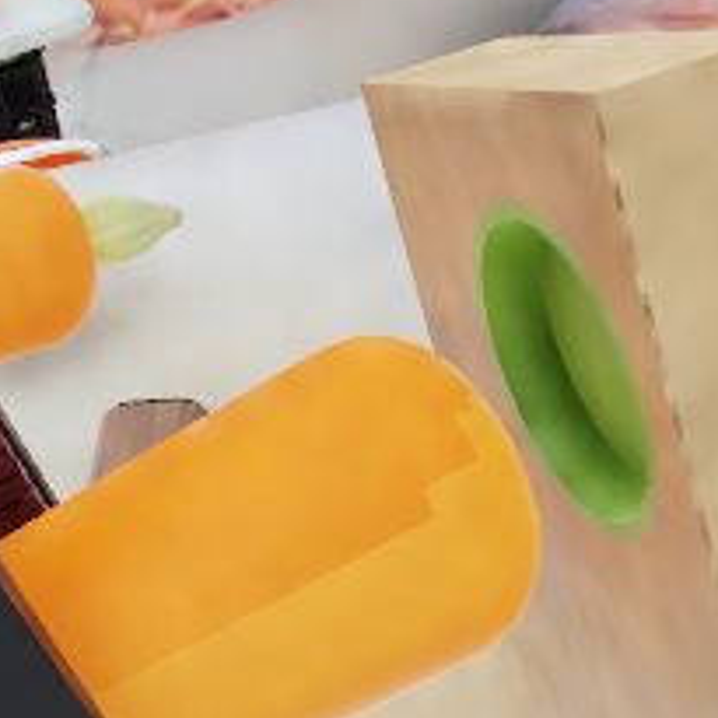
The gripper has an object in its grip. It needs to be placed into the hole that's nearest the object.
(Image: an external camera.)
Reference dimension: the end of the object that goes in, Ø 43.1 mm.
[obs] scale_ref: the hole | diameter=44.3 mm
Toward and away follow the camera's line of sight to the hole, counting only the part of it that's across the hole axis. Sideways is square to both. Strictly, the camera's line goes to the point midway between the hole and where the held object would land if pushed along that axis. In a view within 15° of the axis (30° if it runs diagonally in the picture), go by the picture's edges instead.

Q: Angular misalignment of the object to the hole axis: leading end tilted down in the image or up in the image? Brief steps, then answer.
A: Leading end at (500, 443)
50 mm back along its center line: (179, 614)
If it were straight, that would be at (165, 577)
The difference has a component of 40.5 px down in the image
At about 7.84 px/mm, that's 40.5 / 7.84 = 5.2 mm
Its back end leans asin(5.2 / 50) = 6° that way, so its leading end points up in the image
=> Up
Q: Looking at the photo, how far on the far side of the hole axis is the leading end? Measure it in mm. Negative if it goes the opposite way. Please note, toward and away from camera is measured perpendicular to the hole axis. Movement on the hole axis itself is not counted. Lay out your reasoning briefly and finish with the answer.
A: Leading end at (500, 443), hole at (556, 368)
Gap along the axis ≈ 10.1 mm
Pushed straight in, it lands at (562, 418)
Its miss has a component of 14.2 px away from the camera
Scale that way ≈ 2.53 px/mm
Offset = 14.2 / 2.53 = 5.6 mm
=> 5.6
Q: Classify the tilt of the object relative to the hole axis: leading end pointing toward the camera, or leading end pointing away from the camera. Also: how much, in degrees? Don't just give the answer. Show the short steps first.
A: If it were straight, the object would be seen about 72° from end-on
It's seen about 78° from end-on
Its back end leans 78 - 72 = 6° away from the camera, so its leading end points toward the camera
=> Toward, 6°
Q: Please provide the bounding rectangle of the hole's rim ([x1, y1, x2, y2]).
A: [481, 217, 647, 522]
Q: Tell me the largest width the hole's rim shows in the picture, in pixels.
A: 325 px
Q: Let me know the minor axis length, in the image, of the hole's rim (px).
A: 116 px
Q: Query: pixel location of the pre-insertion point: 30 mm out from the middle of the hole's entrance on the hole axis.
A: (363, 443)
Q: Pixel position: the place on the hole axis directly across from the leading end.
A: (493, 393)
